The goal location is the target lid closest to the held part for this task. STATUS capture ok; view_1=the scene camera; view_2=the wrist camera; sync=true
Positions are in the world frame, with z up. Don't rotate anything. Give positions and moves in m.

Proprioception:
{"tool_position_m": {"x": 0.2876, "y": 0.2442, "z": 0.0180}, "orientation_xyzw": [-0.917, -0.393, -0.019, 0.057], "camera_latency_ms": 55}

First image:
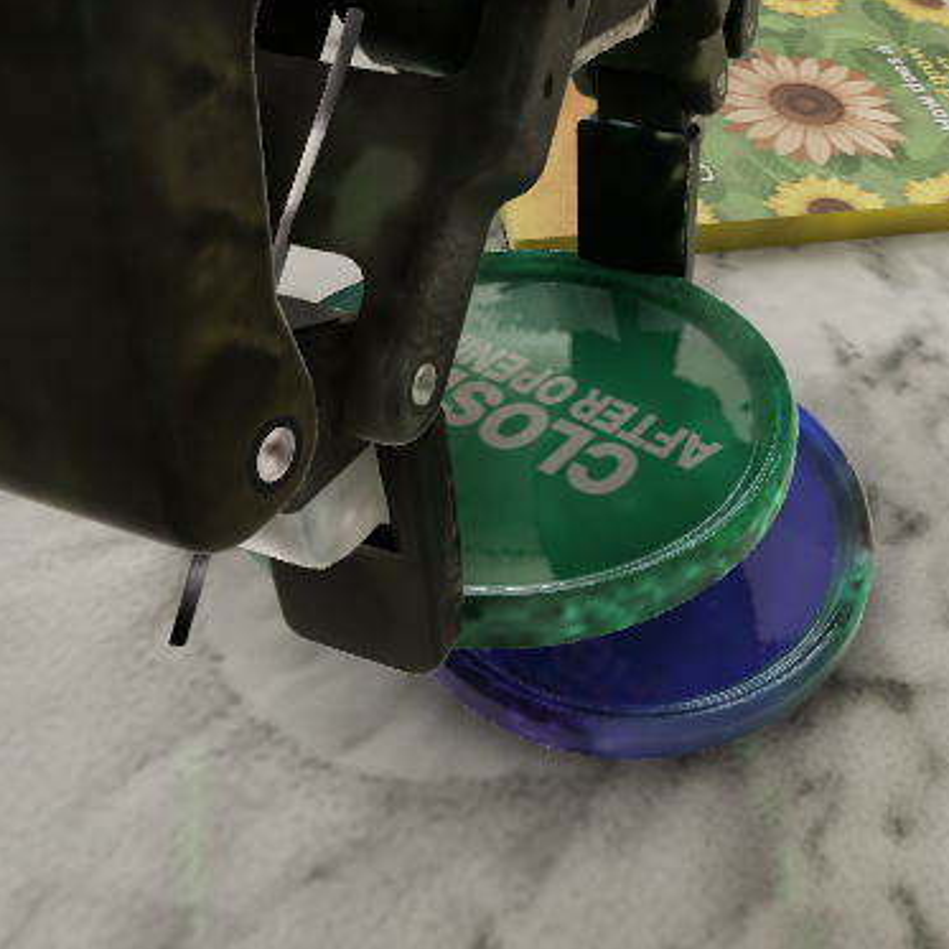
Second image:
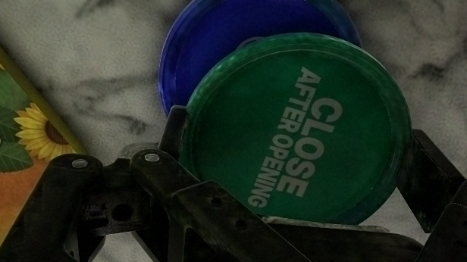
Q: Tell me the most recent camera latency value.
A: 55 ms
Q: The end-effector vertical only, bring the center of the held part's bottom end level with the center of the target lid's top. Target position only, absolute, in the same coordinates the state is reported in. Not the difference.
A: {"x": 0.2876, "y": 0.2442, "z": -0.0032}
